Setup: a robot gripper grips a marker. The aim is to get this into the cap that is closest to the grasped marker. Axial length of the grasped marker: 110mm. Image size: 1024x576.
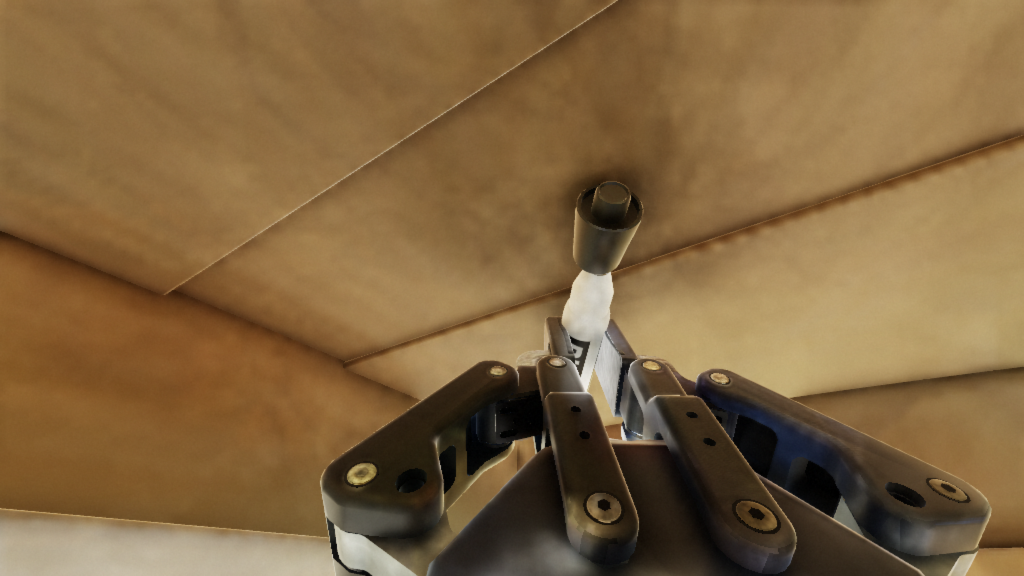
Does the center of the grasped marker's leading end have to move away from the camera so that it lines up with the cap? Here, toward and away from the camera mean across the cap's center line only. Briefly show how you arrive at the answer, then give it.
Leading end at [598, 267], cap at [596, 256]
Gap along the axis ≈ 3.5 mm
Pushed straight in, it lands at [600, 261]
Its miss has a component of 4.0 px toward the camera
Scale that way ≈ 2.35 px/mm
Offset = 4.0 / 2.35 = 1.7 mm
Answer: Yes
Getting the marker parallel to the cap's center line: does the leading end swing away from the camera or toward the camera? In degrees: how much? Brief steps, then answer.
Leading end at [598, 267]
50 mm back along its center line: [575, 357]
If it were straight, that would be at [578, 337]
The difference has a component of 20.3 px toward the camera
At about 2.09 px/mm, that's 20.3 / 2.09 = 9.7 mm
Its rear end leans asin(9.7 / 50) = 11° that way, so its leading end points away from the camera
Answer: 11° toward
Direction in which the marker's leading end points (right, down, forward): [0.04, -0.71, -0.70]
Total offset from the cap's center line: 2.3 mm
